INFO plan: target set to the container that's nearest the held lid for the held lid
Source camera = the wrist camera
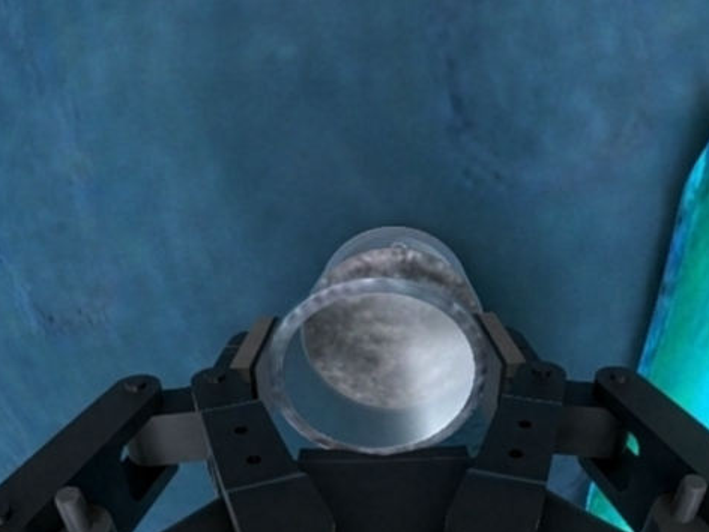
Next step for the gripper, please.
Tilt the held lid's back end 3.8° left and 4.0° to the near side, pivoting on its leading end. Move the held lid 3.8 mm right and 1.2 mm to the near side. Then guide it straight on.
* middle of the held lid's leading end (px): (377, 367)
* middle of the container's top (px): (392, 334)
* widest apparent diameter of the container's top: 184 px
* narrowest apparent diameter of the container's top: 164 px
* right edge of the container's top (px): (484, 339)
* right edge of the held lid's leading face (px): (481, 369)
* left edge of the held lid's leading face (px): (271, 362)
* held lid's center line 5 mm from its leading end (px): (377, 378)
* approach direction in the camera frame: [0.11, -0.27, 0.96]
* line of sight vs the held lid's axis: 34.5°
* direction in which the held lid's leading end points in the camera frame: [0.04, -0.34, 0.94]
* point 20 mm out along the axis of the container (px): (390, 366)
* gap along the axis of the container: 19.4 mm
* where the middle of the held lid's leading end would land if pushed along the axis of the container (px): (380, 337)
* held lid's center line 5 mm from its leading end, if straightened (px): (376, 376)
